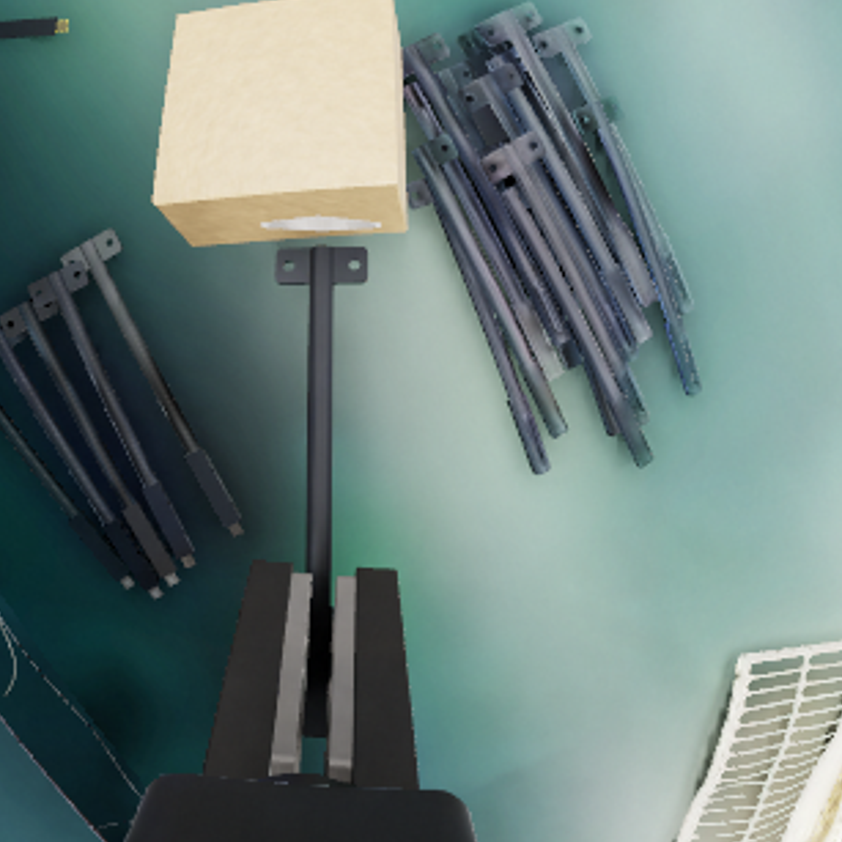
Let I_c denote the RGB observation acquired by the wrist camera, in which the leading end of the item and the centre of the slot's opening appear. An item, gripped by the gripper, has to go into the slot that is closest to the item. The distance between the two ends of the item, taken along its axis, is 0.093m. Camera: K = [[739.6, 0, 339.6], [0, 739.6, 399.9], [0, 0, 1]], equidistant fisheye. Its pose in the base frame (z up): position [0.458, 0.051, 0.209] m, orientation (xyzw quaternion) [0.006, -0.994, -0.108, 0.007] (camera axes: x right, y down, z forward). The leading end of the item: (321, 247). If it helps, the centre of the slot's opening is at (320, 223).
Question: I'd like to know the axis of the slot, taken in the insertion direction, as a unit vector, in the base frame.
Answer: [0.00, -0.91, -0.41]

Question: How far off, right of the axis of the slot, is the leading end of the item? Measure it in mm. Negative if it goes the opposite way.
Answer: 0.3

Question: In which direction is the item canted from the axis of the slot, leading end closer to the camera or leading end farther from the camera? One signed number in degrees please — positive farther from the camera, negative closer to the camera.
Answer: -1

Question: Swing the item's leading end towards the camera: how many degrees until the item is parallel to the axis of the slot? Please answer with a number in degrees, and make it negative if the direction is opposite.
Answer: -1

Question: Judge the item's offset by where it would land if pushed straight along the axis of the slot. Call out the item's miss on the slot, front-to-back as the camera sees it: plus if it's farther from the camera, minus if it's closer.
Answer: +3.6 mm

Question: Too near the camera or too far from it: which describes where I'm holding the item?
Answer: Too far from it.

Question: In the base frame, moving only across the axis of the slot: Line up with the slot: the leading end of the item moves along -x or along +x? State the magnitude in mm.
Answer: 0.3 mm +x

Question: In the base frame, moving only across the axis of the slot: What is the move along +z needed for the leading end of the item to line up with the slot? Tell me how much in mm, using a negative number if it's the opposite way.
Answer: 3.3

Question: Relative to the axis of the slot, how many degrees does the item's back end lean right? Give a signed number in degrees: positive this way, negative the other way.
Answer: 0

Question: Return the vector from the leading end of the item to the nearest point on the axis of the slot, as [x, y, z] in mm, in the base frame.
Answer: [0.3, -1.4, 3.3]
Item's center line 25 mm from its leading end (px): (320, 371)
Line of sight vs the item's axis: 68 deg
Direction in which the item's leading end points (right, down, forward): [0.01, -0.98, 0.18]
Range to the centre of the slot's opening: 14.5 cm
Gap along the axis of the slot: 3.6 mm
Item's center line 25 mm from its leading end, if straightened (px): (319, 371)
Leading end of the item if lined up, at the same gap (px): (320, 240)
